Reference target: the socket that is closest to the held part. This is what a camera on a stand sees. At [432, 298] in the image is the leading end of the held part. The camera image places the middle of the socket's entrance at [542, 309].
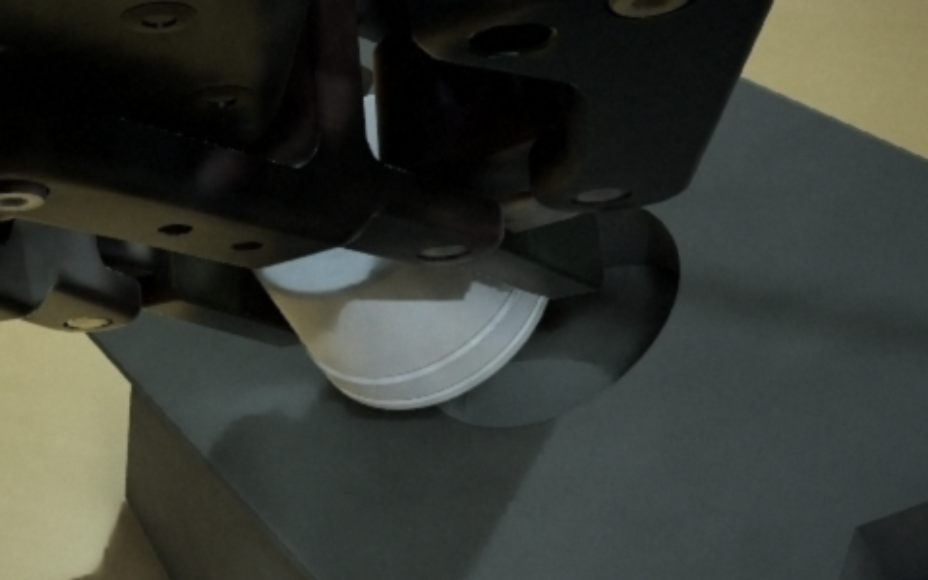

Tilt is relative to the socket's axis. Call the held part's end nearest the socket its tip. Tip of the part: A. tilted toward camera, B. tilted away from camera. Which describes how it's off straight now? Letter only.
B
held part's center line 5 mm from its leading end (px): [415, 276]
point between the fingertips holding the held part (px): [432, 240]
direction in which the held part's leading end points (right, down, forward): [0.52, 0.48, 0.71]
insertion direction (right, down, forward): [0.55, 0.55, 0.62]
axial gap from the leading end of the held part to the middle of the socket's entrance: 0.010 m
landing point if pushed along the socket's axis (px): [468, 345]
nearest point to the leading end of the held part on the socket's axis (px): [508, 260]
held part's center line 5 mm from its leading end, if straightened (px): [413, 273]
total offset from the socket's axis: 0.011 m
